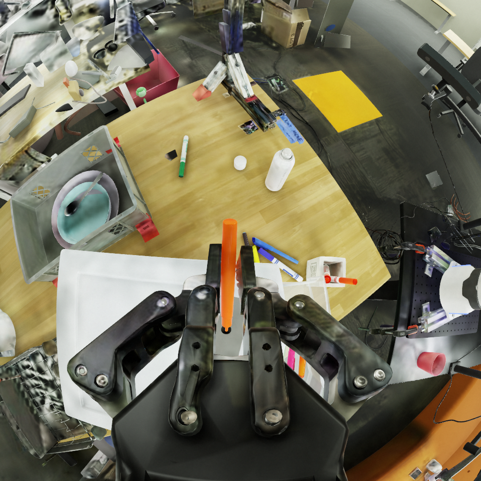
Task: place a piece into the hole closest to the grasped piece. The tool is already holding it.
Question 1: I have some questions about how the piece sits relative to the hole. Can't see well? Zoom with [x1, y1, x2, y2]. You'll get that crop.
[180, 290, 280, 390]
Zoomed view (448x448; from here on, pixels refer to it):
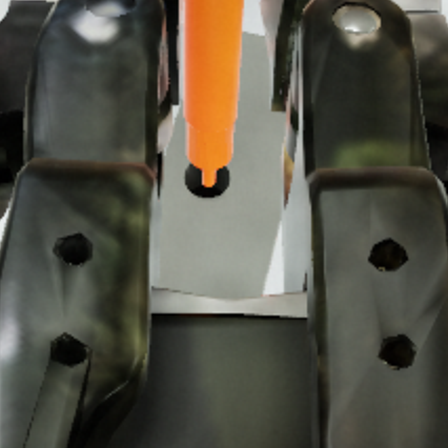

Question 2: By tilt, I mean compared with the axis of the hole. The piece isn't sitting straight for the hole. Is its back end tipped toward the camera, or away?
Away

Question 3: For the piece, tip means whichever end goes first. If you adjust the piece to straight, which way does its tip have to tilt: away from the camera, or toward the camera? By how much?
Away from the camera, 14 degrees

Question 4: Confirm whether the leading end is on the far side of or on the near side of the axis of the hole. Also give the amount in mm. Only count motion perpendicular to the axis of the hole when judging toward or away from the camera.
Near side, 9 mm

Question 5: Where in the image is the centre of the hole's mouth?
[207, 177]

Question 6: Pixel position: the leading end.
[208, 184]

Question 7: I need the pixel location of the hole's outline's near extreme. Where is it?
[206, 198]

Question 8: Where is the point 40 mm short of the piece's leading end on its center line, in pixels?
[213, 30]

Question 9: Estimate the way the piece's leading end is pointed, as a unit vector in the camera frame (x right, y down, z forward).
[-0.06, 0.86, 0.50]

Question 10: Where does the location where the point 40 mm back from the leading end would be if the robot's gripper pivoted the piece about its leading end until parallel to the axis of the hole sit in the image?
[213, 79]

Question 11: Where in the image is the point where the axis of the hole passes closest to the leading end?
[208, 139]

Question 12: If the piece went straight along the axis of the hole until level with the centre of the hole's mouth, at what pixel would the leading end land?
[206, 219]
